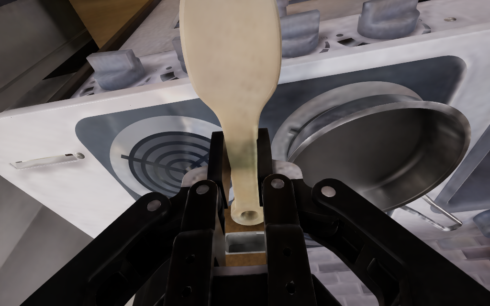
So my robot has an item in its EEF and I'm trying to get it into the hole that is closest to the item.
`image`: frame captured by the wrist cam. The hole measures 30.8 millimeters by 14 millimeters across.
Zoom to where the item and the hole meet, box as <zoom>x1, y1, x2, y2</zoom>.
<zoom>110, 106, 310, 306</zoom>
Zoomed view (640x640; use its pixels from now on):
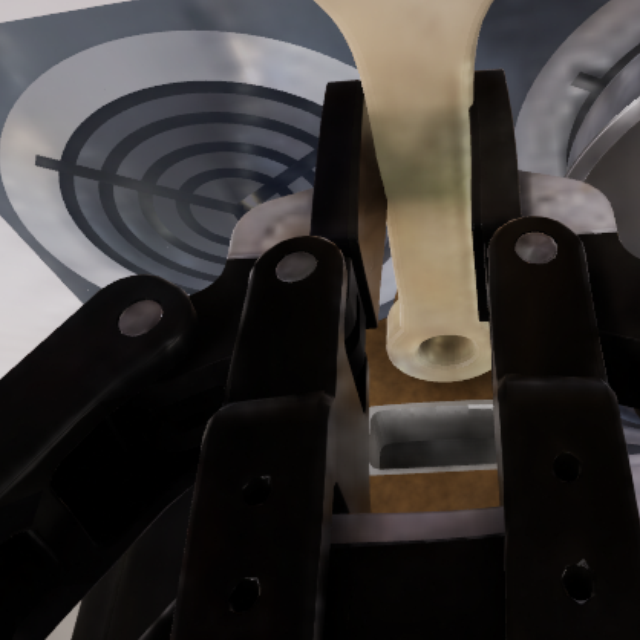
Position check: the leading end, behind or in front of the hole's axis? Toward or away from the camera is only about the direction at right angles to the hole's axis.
behind
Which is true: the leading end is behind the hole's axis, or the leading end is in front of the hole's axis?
behind
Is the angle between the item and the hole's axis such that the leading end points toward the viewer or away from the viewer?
toward
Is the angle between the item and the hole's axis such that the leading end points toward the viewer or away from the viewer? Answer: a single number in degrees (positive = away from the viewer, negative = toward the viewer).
-3.4
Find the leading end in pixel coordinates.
(449, 365)
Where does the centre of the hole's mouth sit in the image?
(436, 435)
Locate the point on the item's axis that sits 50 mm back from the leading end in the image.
(435, 228)
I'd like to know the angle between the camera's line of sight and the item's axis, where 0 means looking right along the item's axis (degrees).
31.7 degrees
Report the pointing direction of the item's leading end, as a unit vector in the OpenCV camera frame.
[0.07, 0.74, 0.67]
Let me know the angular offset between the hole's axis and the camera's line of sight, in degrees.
23.7 degrees
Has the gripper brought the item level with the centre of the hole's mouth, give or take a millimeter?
yes
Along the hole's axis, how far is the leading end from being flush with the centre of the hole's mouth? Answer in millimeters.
0.8 mm
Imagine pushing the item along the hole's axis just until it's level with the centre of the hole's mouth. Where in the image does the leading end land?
(449, 367)
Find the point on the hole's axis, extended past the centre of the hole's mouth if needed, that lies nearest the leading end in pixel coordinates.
(436, 434)
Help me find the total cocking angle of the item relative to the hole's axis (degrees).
3.4 degrees
